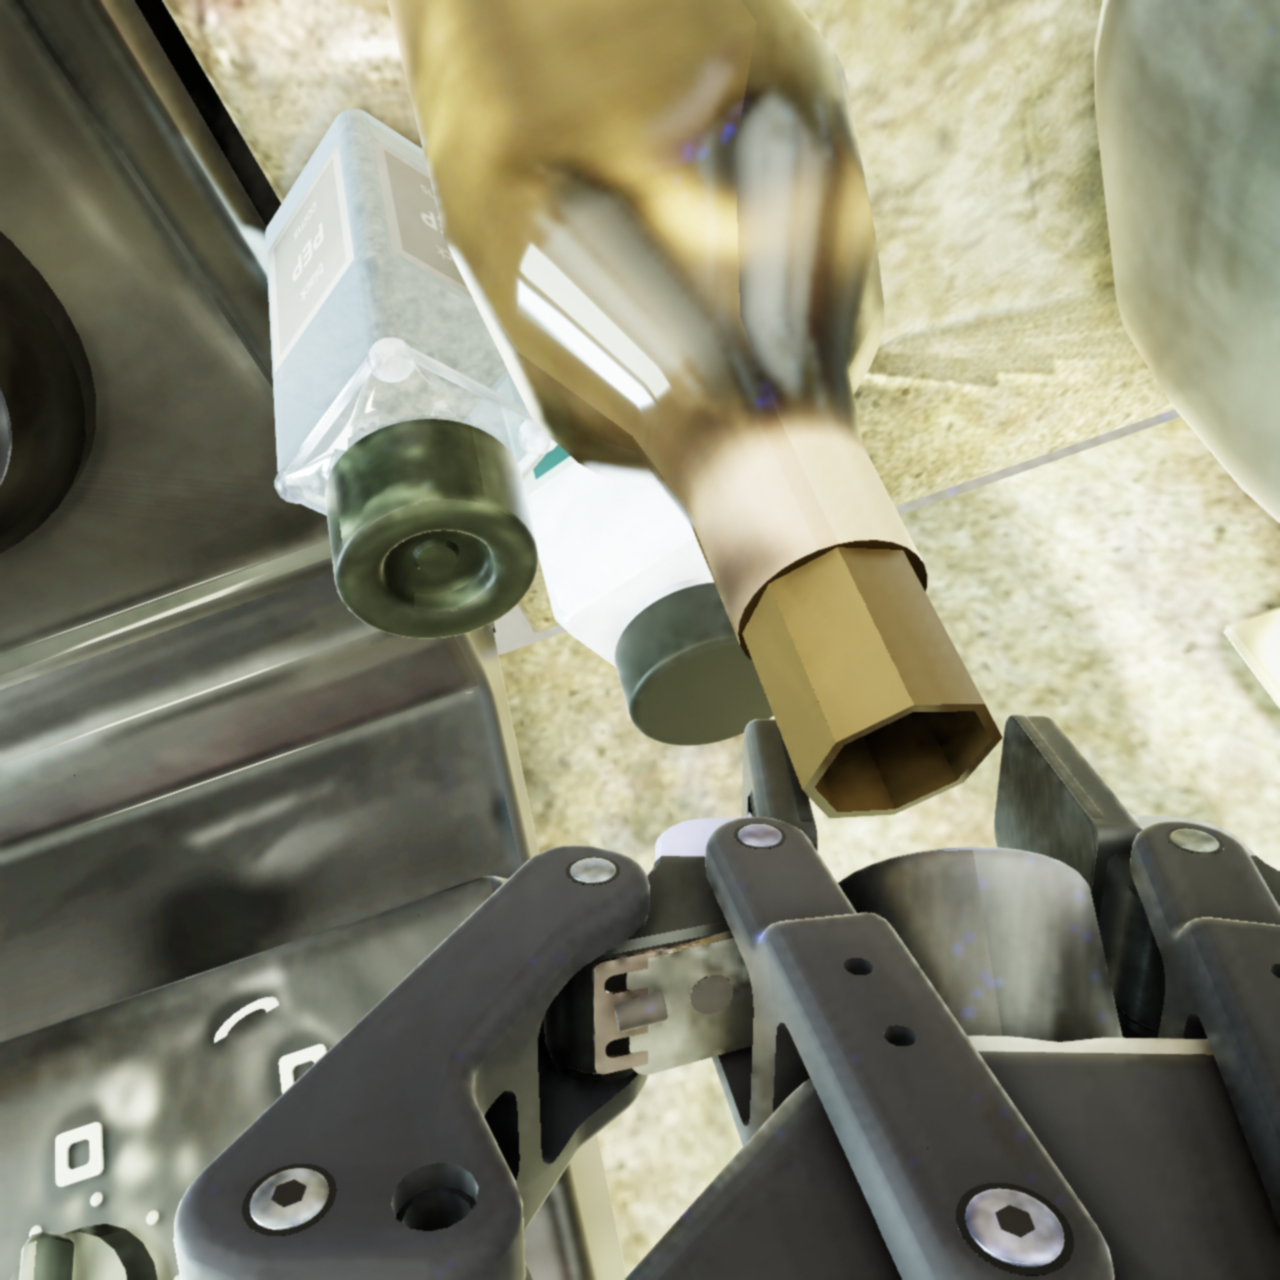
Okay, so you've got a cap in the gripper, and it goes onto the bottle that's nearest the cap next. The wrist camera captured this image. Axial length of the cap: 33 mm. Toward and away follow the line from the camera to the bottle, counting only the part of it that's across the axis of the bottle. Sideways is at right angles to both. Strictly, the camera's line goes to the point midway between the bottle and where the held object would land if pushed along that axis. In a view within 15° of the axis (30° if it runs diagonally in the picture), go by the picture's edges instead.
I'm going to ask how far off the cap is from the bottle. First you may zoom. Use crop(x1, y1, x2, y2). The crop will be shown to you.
crop(710, 490, 1240, 1020)
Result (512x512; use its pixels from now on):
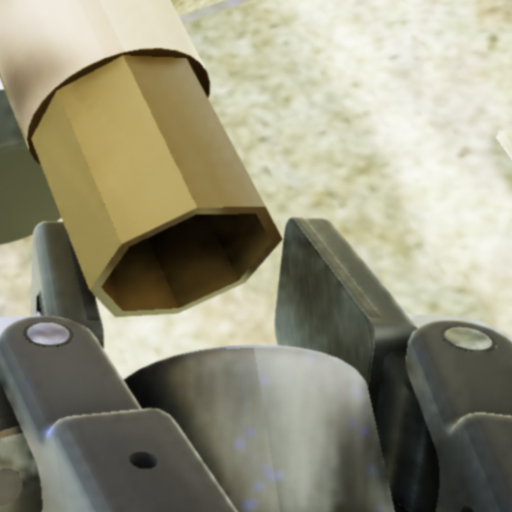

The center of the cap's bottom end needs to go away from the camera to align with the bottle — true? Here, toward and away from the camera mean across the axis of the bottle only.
No

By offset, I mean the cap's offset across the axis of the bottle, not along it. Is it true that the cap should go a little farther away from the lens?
No

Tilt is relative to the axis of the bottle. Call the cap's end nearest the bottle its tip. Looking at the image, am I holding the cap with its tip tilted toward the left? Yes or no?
No

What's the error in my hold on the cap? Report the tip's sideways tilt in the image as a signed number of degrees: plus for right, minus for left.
15°
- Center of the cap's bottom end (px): (233, 390)
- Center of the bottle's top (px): (187, 264)
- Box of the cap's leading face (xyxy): [109, 339, 365, 433]
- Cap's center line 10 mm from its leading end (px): (245, 471)
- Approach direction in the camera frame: [-0.24, -0.76, 0.61]
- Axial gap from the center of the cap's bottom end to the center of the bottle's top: 14.7 mm
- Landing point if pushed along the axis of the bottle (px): (188, 290)
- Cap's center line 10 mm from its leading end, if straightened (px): (268, 466)
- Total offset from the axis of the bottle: 7.2 mm
